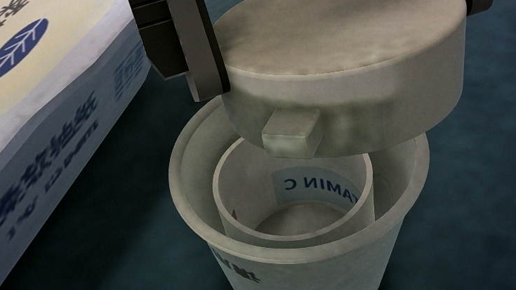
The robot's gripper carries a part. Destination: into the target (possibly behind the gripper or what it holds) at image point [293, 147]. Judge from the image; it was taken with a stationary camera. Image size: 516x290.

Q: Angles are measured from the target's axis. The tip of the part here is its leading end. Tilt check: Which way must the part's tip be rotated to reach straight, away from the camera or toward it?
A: The tip must be rotated 12° away from the camera.

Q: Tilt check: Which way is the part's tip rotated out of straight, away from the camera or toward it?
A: The tip is rotated 12° toward the camera.

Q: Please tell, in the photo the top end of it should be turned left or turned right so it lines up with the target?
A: right

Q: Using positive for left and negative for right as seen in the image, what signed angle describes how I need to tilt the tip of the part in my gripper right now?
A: 2°

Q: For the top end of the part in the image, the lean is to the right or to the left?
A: left

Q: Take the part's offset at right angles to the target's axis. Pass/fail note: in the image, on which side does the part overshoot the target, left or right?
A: Right

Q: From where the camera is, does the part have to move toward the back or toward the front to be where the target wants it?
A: back
